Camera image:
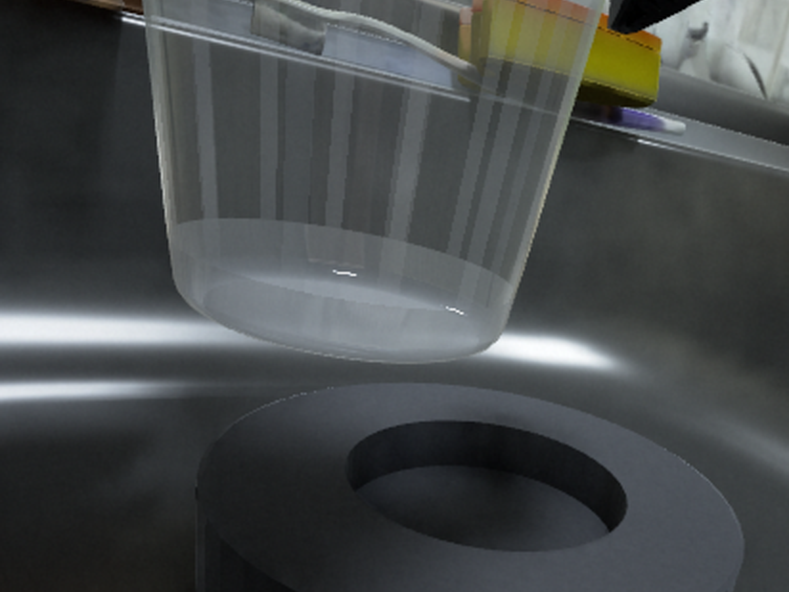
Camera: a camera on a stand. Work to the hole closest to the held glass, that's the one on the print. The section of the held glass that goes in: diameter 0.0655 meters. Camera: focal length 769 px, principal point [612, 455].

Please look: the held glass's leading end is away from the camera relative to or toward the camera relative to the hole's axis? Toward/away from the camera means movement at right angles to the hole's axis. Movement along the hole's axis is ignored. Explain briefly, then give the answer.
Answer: Bottom at [349, 316], hole at [491, 476]
Gap along the axis ≈ 33.9 mm
Pushed straight in, it lands at [336, 463]
Its miss has a component of 5.6 px toward the camera
Scale that way ≈ 1.92 px/mm
Offset = 5.6 / 1.92 = 2.9 mm
=> toward
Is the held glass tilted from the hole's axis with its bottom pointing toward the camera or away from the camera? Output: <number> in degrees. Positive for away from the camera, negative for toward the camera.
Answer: 0
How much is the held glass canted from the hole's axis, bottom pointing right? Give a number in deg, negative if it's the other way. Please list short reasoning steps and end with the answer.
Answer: Bottom at [349, 316]
50 mm back along its center line: [377, 51]
If it were straight, that would be at [372, 49]
The difference has a component of 4.8 px right
At about 5.87 px/mm, that's 4.8 / 5.87 = 0.8 mm
Its rear end leans asin(0.8 / 50) = 1° that way, so its bottom points left
=> -1
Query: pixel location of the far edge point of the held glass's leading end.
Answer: [365, 285]
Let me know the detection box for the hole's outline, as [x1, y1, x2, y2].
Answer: [346, 420, 627, 551]
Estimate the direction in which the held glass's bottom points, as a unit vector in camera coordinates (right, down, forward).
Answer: [-0.23, 0.90, 0.37]
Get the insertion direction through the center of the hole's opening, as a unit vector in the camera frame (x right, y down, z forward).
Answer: [-0.22, 0.90, 0.38]
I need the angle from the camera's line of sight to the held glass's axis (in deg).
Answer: 74°
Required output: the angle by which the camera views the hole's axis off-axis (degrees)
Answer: 64°
